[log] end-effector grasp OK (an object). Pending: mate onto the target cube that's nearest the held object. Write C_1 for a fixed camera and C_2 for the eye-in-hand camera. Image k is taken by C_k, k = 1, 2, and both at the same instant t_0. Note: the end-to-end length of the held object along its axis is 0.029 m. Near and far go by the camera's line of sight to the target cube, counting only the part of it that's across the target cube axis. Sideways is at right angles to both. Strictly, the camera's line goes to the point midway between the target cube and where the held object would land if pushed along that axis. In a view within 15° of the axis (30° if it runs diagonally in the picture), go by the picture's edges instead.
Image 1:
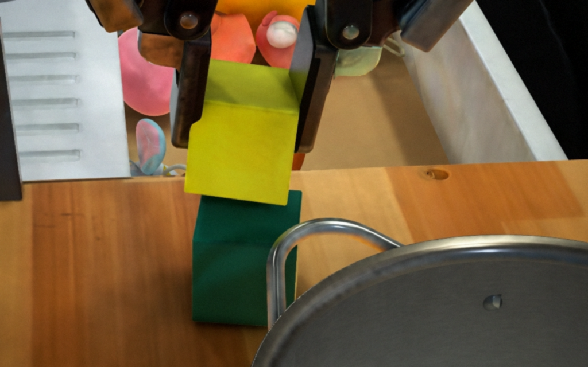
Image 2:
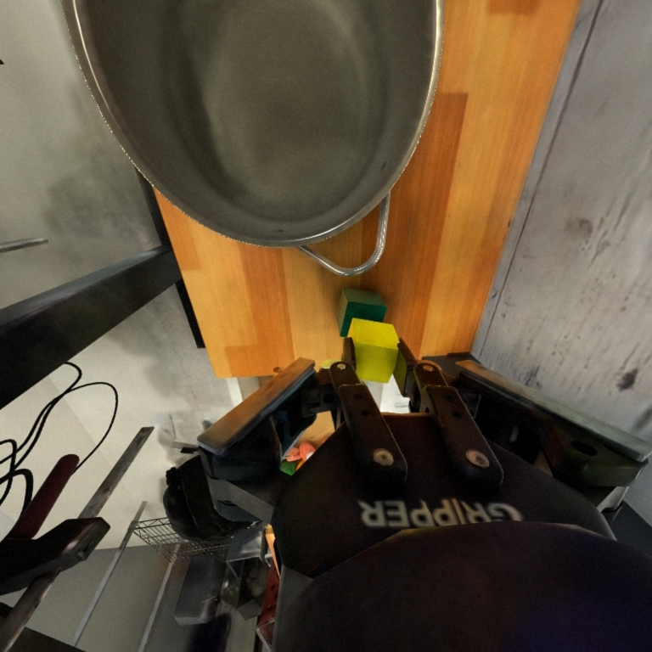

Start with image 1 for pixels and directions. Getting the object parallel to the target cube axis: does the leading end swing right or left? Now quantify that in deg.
4 deg right
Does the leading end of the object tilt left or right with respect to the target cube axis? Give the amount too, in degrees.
4 deg left
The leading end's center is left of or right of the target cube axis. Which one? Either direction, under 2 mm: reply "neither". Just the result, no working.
Left
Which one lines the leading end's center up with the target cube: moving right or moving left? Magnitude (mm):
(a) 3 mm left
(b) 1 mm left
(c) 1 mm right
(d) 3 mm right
d
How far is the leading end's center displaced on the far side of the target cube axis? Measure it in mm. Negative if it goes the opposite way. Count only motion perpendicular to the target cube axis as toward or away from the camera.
8
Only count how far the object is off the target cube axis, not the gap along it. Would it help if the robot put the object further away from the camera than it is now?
No
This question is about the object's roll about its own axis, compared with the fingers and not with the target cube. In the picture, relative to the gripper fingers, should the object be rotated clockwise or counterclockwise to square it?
It should be rotated counterclockwise.
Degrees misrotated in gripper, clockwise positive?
+11°
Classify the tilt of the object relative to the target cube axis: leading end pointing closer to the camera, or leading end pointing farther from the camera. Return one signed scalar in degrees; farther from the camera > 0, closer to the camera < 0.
-4
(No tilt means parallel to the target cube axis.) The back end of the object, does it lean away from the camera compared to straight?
Yes
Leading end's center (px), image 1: (239, 176)
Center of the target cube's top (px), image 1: (248, 213)
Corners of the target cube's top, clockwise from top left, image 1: (202, 182), (303, 189), (297, 246), (191, 239)
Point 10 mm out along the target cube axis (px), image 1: (249, 184)
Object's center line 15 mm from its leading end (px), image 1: (245, 129)
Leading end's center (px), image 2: (367, 337)
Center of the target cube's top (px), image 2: (363, 322)
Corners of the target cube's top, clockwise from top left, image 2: (347, 301), (388, 306), (377, 341), (339, 337)
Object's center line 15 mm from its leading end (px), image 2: (370, 350)
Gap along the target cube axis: 8 mm
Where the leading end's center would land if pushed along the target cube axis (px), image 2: (365, 332)
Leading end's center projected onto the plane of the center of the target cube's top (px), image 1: (239, 198)
